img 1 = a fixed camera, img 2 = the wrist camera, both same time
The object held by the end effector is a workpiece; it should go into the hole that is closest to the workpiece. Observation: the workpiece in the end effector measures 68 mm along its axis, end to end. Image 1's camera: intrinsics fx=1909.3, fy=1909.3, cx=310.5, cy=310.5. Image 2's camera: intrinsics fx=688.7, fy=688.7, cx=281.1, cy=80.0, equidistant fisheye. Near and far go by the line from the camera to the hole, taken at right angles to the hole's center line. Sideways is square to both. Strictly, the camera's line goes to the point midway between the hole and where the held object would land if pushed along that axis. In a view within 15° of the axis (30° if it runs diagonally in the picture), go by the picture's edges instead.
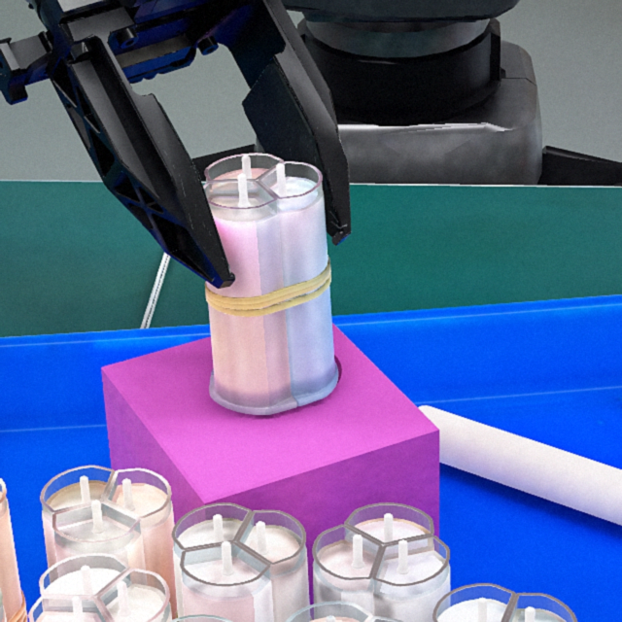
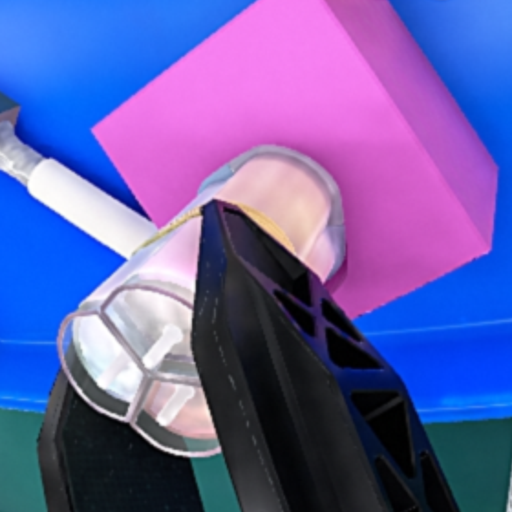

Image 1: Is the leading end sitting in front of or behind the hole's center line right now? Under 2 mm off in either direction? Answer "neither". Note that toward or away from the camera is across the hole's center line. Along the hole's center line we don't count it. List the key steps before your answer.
Image 1: leading end at (271, 379), hole at (274, 371)
Image 2: leading end at (272, 221), hole at (274, 239)
Let g be the gap along the axis, d the offset away from image 1's camera, and s the offset to the right in image 1
s ≈ -0.9 mm
In image 1 it looks -2.0 mm out along the axis: 0.84 g + 0.54 d = -2.0
In image 2 it looks -3.0 mm across the axis (right is positive): 0.73 d - 0.68 s = -3.0
Solving: g = 0.8 mm, d = -4.9 mm
Final answer: in front
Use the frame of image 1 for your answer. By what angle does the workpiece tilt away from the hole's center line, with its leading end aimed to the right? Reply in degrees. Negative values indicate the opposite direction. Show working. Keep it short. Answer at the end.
Leading end at (271, 379)
50 mm back along its center line: (260, 225)
If it were straight, that would be at (264, 226)
The difference has a component of 3.8 px to the left
At about 3.64 px/mm, that's 3.8 / 3.64 = 1.0 mm
Its tail end leans asin(1.0 / 50) = 1° that way, so its leading end points to the right
Final answer: 1
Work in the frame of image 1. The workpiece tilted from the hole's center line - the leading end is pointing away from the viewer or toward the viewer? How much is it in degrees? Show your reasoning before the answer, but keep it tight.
If it were straight, the workpiece would be seen about 57° from end-on
It's seen about 58° from end-on
Its tail end leans 58 - 57 = 1° away from the viewer, so its leading end points toward the viewer
Final answer: toward, 1°
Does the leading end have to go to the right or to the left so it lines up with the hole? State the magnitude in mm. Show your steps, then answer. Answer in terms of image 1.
Leading end at (271, 379), hole at (274, 371)
Gap along the axis ≈ 0.8 mm
Pushed straight in, it lands at (271, 381)
Its miss has a component of 3.1 px to the left
Scale that way ≈ 3.46 px/mm
Offset = 3.1 / 3.46 = 0.9 mm
Final answer: right, 0.9 mm
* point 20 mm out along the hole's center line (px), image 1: (271, 312)
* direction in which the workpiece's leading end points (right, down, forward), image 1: [0.05, 0.86, 0.50]
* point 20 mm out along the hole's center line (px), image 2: (243, 276)
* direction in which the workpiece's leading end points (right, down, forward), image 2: [0.30, -0.22, 0.93]
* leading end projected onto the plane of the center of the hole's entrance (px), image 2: (273, 219)
